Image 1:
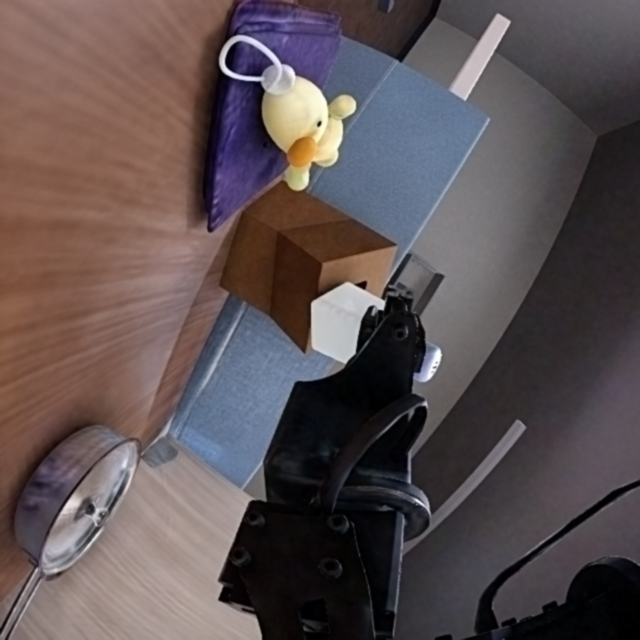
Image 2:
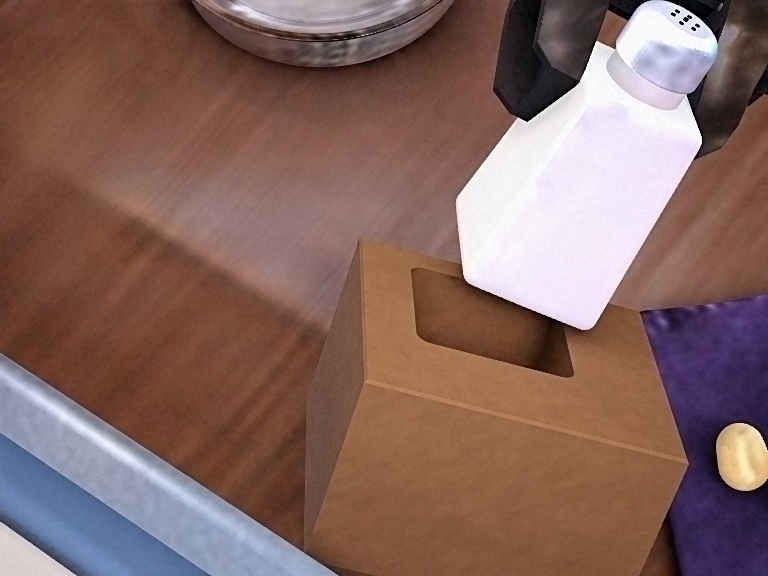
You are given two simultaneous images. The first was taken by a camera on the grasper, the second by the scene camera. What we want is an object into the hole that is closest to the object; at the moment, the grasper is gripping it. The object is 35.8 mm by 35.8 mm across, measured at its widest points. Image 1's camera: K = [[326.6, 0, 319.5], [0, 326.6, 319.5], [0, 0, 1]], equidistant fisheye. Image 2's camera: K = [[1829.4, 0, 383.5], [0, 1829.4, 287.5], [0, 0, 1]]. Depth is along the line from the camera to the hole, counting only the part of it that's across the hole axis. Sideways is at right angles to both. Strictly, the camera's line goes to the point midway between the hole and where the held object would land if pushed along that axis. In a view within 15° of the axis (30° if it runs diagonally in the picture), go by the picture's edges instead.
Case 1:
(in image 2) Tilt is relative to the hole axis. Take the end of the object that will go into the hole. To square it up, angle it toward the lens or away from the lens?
Toward the lens
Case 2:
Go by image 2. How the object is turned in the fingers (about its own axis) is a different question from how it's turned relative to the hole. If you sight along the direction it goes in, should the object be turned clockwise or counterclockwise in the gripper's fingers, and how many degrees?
Clockwise, 7 degrees
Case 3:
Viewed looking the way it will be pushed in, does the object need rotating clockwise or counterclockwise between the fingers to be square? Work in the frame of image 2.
clockwise
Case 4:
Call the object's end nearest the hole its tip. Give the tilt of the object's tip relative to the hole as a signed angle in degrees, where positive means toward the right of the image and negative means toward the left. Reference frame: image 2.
-12°
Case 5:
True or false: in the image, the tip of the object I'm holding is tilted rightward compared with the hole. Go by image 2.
False
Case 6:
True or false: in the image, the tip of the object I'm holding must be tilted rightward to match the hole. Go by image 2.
True
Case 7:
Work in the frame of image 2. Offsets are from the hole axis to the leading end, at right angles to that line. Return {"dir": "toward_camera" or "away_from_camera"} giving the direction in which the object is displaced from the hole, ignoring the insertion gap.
{"dir": "away_from_camera"}
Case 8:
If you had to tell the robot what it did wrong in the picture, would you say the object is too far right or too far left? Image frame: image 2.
I'd say it's too far right.
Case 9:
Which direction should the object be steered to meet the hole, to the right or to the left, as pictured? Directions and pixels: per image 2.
It should be steered to the left.
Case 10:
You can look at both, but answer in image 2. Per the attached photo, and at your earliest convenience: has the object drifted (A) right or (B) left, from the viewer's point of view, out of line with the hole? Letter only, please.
A
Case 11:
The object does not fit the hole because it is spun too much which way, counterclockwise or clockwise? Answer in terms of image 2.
counterclockwise
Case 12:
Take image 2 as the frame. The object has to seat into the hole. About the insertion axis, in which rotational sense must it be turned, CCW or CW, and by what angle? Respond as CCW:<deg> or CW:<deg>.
CW:4
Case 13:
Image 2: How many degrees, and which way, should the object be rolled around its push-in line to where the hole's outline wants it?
4° clockwise.
